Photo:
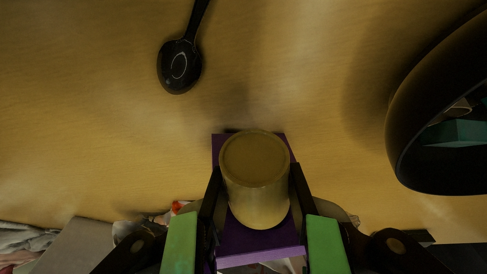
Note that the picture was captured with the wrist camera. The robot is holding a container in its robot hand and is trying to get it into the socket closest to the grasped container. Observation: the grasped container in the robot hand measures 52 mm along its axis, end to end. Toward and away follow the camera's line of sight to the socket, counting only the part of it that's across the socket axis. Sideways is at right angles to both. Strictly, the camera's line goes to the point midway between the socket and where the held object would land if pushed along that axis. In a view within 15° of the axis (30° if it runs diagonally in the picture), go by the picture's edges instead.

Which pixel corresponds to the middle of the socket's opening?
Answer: [264, 196]
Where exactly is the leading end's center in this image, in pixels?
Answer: [258, 195]
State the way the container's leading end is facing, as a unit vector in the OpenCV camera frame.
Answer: [0.12, 0.68, 0.73]
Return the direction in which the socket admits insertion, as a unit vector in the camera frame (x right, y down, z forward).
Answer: [-0.14, 0.69, 0.71]
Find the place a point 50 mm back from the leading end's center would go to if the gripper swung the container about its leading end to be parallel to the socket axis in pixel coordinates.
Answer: [277, 153]
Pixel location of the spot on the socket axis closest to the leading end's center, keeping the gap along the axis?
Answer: [268, 189]
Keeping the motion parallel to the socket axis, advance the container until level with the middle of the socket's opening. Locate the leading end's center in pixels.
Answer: [255, 201]
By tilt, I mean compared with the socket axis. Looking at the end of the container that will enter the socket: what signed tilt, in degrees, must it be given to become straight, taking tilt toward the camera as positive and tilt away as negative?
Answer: 8°
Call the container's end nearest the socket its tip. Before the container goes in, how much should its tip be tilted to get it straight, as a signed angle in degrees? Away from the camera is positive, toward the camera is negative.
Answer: -8°
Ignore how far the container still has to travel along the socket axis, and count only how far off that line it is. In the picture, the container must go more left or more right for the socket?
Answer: More right
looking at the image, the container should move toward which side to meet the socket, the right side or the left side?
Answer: the right side
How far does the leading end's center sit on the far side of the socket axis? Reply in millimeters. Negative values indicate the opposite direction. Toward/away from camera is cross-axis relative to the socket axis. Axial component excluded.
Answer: -8
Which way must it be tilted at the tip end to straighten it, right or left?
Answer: left
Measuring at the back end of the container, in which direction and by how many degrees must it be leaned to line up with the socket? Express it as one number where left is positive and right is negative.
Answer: -12°
